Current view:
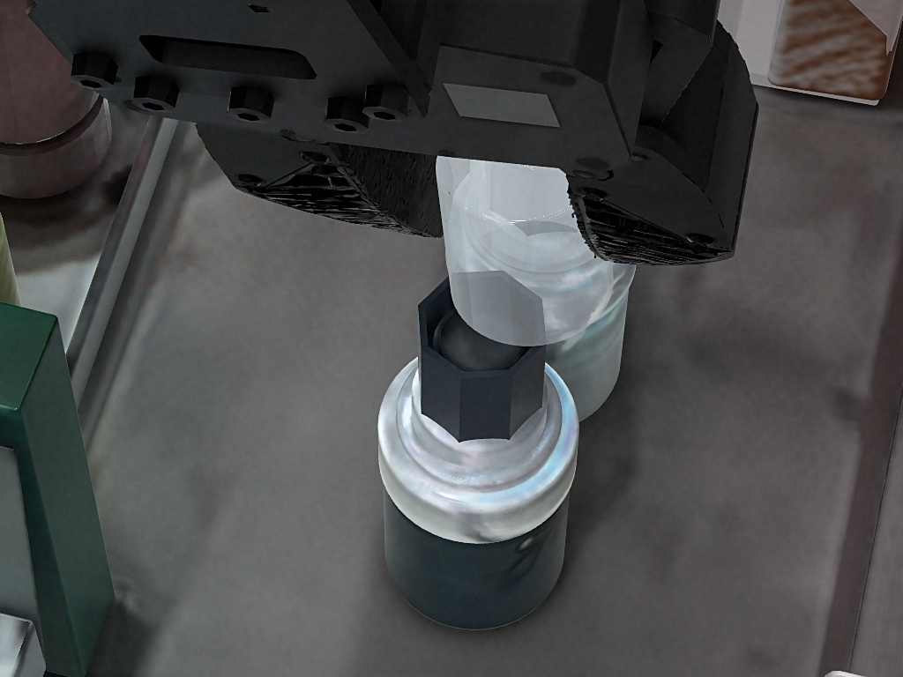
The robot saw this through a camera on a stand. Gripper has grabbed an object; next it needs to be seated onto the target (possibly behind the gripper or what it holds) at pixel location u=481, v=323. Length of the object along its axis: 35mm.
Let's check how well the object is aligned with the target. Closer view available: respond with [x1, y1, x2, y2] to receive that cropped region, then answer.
[300, 80, 740, 520]
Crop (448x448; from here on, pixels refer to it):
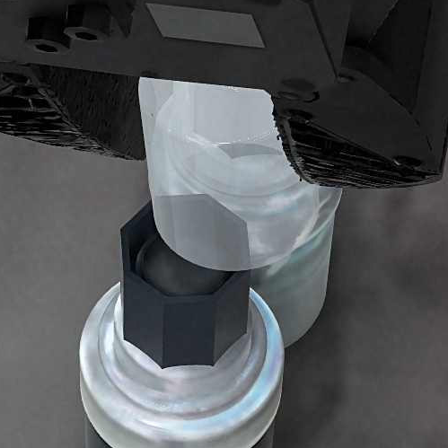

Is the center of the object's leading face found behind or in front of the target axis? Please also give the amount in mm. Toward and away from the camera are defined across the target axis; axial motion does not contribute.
Behind, 7.0 mm

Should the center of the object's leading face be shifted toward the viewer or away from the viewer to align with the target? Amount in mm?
Toward, 7.0 mm

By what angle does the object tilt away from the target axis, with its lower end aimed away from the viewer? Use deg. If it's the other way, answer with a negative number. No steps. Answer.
-6

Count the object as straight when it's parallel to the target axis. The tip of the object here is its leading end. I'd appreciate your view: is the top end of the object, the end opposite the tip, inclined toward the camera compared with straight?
No

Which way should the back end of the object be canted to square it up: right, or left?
It should be canted right.

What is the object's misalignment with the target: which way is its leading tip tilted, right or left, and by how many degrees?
Right, 5 degrees
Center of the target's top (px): x=185, y=247
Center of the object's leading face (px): x=236, y=205
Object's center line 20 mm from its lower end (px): x=229, y=136
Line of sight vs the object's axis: 40°
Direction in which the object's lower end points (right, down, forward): [0.08, 0.62, 0.78]
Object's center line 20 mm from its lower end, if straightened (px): x=239, y=145
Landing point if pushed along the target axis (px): x=235, y=219
